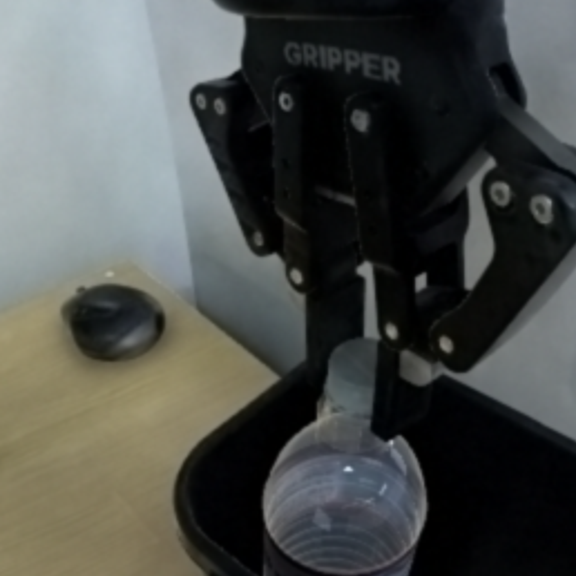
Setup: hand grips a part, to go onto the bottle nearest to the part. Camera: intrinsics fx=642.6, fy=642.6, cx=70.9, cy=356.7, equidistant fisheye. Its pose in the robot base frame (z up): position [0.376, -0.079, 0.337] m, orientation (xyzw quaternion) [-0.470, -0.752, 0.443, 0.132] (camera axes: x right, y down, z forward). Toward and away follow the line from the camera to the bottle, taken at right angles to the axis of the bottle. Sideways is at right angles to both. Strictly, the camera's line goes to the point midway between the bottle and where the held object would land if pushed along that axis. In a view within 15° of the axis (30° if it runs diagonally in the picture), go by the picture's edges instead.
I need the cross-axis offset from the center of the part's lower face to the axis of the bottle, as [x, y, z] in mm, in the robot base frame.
[5.7, -2.8, 0.0]
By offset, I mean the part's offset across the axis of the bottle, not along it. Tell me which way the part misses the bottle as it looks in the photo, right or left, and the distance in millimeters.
Right, 3.7 millimeters
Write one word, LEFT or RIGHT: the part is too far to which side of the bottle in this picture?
RIGHT
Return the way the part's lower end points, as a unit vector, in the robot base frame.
[0.01, 0.00, -1.00]
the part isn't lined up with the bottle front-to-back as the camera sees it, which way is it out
back, away from the camera
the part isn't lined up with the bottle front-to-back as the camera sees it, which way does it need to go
forward, toward the camera
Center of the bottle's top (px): (354, 406)
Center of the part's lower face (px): (367, 390)
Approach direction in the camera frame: [0.22, 0.79, 0.57]
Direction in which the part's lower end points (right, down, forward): [0.21, 0.79, 0.57]
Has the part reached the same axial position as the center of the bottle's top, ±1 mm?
No
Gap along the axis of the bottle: 2.9 mm
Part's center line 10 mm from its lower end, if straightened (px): (369, 366)
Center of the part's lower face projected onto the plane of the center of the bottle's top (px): (366, 396)
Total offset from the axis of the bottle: 6.4 mm
